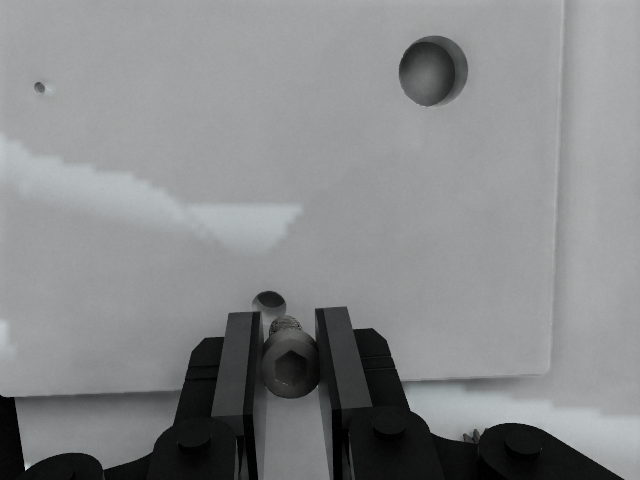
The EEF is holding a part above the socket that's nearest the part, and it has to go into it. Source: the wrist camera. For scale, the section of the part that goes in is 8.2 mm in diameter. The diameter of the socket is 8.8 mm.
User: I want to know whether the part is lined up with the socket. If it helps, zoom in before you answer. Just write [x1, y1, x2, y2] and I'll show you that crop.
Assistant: [240, 270, 370, 400]
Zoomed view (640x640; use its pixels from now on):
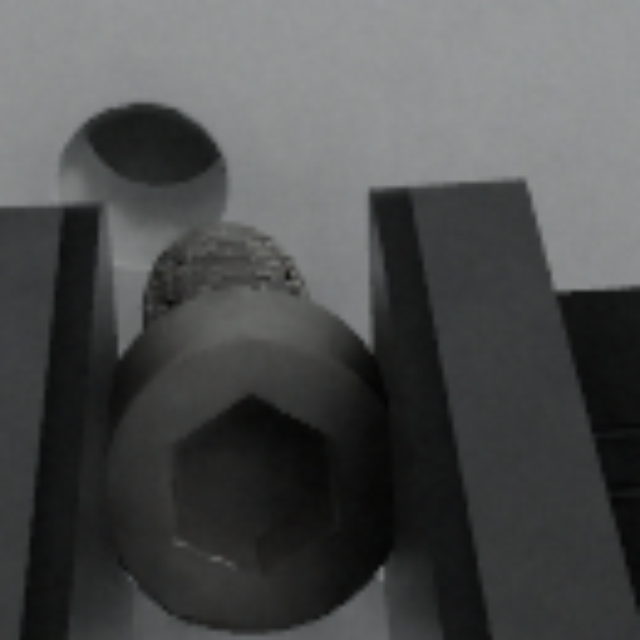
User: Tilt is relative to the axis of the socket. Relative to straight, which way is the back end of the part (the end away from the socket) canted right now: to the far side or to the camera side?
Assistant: Camera side
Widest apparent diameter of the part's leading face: 166 px
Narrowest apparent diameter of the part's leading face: 158 px
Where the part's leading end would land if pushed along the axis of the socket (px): (235, 226)
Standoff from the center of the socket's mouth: 11.8 mm
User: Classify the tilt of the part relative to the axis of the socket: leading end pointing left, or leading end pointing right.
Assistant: Left
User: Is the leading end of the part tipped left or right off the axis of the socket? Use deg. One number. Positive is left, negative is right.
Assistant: 4
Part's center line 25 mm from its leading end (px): (251, 463)
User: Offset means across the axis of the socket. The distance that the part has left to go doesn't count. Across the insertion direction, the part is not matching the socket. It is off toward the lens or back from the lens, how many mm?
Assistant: Back from the lens, 1.3 mm.
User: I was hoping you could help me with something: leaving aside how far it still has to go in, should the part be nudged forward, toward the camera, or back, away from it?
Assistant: forward
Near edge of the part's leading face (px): (238, 223)
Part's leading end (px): (225, 303)
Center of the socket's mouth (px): (141, 186)
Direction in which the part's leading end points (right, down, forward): [-0.10, -0.13, 0.99]
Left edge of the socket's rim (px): (57, 172)
